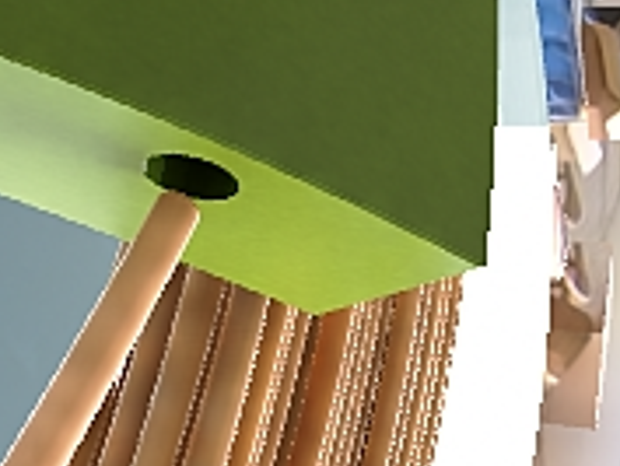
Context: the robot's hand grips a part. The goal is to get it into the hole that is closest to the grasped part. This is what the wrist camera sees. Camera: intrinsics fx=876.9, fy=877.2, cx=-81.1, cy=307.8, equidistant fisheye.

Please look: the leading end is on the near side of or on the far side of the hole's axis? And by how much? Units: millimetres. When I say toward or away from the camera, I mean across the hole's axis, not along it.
far side, 0.2 mm

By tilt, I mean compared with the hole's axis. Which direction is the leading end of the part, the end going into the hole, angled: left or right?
right
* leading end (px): [182, 200]
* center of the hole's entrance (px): [190, 178]
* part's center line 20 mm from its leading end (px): [96, 356]
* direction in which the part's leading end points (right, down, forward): [0.52, -0.85, 0.13]
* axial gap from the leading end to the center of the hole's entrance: 2.7 mm
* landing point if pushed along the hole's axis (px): [187, 178]
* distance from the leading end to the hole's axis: 0.4 mm
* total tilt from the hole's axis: 14 deg
